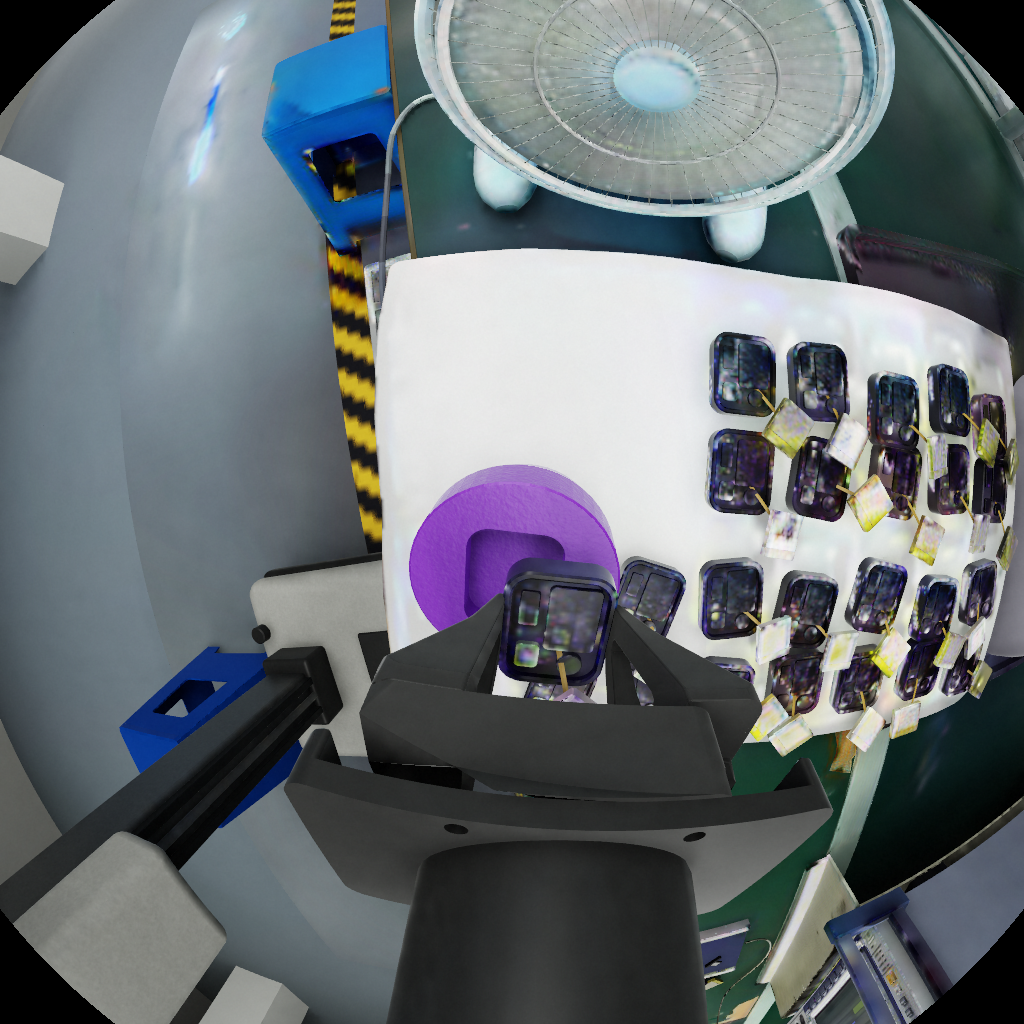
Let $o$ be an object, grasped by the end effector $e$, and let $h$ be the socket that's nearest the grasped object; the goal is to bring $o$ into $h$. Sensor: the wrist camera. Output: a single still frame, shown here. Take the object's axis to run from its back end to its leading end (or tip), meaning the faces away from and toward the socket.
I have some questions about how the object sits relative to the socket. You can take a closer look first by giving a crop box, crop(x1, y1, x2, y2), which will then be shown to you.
crop(420, 420, 750, 750)
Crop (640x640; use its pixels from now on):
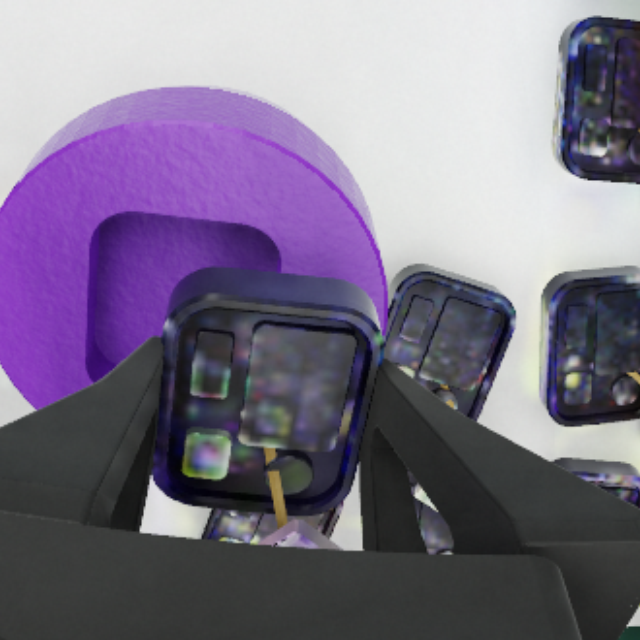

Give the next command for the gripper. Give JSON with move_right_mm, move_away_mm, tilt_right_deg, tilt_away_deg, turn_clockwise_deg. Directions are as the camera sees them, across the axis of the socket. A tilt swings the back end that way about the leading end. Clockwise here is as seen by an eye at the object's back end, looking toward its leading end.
{"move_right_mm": -19.0, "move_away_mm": 5.5, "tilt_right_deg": -1, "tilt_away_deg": 4, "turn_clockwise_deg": 0}

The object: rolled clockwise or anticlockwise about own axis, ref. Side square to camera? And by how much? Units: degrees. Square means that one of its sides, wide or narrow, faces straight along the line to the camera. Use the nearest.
8° clockwise

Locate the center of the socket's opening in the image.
(179, 318)

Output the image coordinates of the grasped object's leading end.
(262, 380)

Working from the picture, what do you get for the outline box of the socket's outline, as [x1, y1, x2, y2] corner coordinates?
[84, 206, 287, 416]

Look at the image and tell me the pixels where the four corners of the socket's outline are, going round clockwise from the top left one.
(91, 206), (287, 229), (257, 416), (84, 394)

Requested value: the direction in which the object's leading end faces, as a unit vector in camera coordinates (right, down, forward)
[0.08, -0.34, 0.94]

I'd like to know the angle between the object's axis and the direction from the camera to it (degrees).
33

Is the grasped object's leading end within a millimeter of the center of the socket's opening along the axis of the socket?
no

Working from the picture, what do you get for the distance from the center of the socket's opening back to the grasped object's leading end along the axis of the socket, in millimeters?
28.1

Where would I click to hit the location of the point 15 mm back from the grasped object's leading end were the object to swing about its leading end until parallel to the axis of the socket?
(261, 428)

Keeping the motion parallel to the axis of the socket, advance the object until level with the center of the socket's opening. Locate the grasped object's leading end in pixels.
(264, 306)
